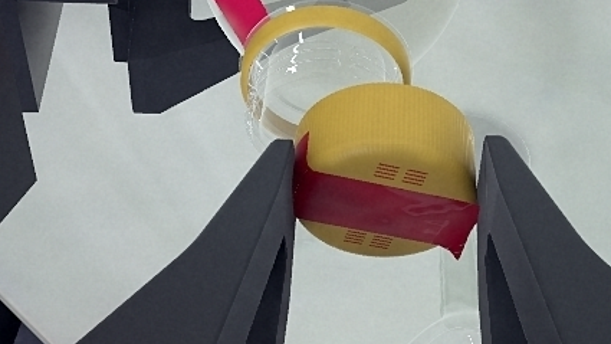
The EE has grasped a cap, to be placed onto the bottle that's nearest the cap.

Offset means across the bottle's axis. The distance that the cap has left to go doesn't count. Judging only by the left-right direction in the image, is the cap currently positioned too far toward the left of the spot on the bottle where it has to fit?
No

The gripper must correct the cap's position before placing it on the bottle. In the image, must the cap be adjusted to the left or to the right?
To the left

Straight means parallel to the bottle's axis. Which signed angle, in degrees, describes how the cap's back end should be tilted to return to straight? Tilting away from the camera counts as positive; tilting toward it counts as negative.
-4°

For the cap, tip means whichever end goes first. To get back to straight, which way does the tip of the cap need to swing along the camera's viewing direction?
Away from the camera

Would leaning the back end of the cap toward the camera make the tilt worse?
No

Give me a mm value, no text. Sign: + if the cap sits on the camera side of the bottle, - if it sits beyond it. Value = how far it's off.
2
